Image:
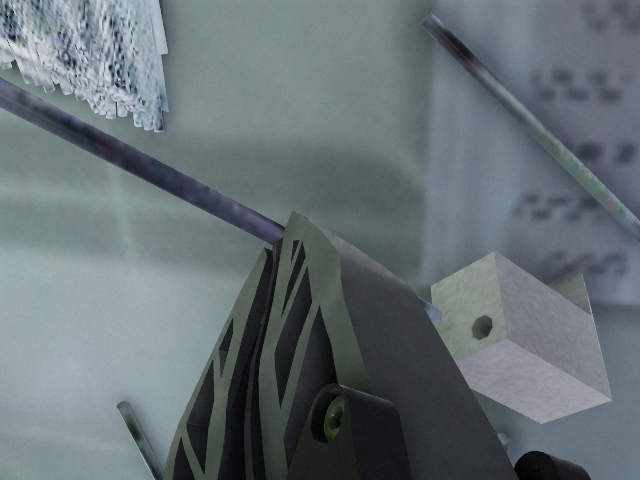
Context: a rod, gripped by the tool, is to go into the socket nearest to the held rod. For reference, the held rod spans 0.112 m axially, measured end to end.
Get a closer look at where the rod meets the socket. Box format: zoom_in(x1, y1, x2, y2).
zoom_in(410, 280, 520, 390)
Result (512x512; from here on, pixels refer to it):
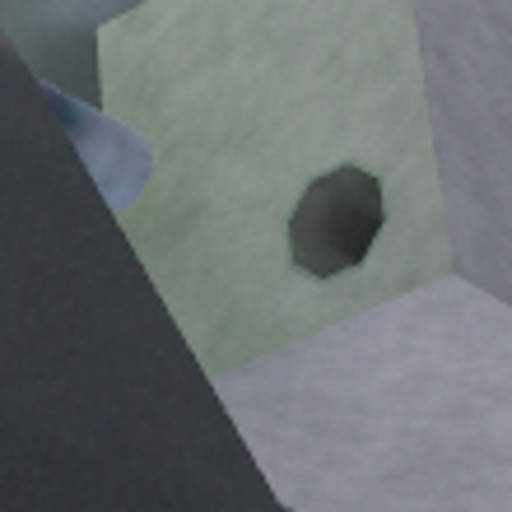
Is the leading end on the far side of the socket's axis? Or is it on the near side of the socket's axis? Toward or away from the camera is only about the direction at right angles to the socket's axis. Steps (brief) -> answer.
Leading end at (120, 171), socket at (335, 221)
Gap along the axis ≈ 12.5 mm
Pushed straight in, it lands at (281, 262)
Its miss has a component of 26.2 px to the far side
Scale that way ≈ 13.96 px/mm
Offset = 26.2 / 13.96 = 1.9 mm
Answer: Far side
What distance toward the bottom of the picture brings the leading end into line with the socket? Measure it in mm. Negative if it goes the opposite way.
-3.2
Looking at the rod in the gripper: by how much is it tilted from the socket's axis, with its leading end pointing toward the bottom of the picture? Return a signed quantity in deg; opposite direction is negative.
-2
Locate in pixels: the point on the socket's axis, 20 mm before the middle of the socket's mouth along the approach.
(71, 67)
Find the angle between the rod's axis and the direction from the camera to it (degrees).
53
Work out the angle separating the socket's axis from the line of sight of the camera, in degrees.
46
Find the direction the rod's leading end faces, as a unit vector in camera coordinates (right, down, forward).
[0.80, 0.42, 0.43]
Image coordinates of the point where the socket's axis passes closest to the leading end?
(174, 127)
